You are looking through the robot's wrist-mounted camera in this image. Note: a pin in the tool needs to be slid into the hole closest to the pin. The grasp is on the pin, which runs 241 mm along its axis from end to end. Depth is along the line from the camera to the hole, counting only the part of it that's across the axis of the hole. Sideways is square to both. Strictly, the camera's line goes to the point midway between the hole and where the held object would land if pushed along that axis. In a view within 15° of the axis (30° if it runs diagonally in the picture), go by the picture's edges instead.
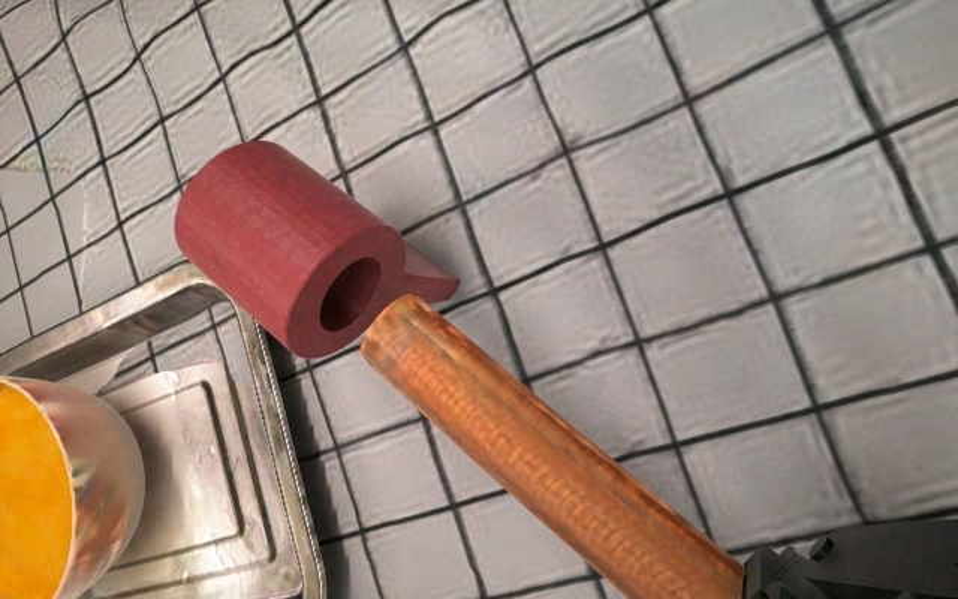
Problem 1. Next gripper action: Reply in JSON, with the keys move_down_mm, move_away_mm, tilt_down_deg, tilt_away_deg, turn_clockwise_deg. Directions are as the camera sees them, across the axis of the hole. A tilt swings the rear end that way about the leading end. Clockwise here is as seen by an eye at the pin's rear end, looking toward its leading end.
{"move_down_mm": -0.1, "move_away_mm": 0.0, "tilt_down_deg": -1, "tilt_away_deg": -6, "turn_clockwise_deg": 0}
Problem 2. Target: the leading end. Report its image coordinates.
(386, 324)
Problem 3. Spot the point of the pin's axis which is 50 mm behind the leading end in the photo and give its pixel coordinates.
(513, 433)
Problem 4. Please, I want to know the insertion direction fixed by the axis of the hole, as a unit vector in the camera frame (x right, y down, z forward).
[-0.75, -0.56, 0.35]
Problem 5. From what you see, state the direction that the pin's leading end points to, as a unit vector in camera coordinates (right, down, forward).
[-0.76, -0.61, 0.25]
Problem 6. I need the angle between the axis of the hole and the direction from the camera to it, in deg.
61°
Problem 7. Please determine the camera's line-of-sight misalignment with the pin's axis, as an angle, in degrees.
71°
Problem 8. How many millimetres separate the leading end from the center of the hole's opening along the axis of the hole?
15.5 mm
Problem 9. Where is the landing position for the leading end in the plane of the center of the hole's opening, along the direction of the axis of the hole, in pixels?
(350, 295)
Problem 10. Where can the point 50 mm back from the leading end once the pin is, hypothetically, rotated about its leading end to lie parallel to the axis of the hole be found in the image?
(514, 428)
